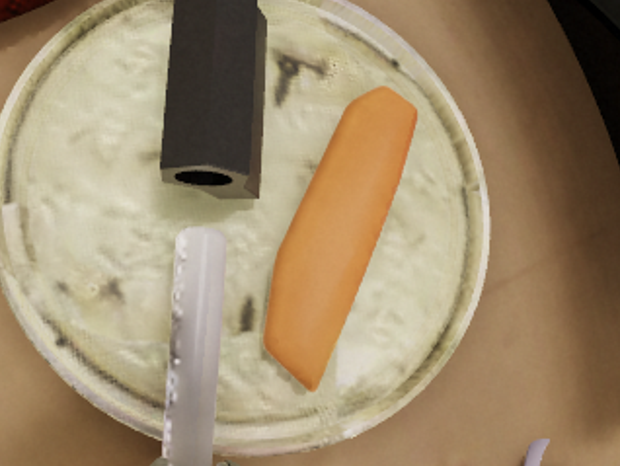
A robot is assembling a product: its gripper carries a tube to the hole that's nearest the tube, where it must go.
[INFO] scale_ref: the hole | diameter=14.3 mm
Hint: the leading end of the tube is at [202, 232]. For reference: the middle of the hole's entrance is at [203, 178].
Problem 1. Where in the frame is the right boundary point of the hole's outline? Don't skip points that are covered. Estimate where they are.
[233, 180]
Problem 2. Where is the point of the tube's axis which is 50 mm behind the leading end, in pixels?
[189, 427]
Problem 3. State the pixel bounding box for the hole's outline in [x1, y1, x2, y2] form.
[173, 170, 233, 185]
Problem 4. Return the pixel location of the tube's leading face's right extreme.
[226, 233]
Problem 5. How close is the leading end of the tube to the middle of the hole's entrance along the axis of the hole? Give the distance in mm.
13 mm
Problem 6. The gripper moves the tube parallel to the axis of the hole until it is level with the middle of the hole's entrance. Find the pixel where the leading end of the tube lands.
[205, 184]
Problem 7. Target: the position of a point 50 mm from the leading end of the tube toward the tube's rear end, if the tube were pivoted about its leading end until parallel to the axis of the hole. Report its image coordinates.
[188, 424]
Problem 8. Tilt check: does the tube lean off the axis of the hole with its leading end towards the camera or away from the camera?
away
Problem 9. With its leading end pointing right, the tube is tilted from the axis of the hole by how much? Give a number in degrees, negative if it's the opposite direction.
0
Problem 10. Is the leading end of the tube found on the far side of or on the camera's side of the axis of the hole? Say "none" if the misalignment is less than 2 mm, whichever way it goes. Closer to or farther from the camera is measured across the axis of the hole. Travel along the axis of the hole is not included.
far side
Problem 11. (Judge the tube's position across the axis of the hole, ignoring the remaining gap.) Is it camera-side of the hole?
No.
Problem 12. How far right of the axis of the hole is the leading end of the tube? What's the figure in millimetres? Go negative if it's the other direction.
1
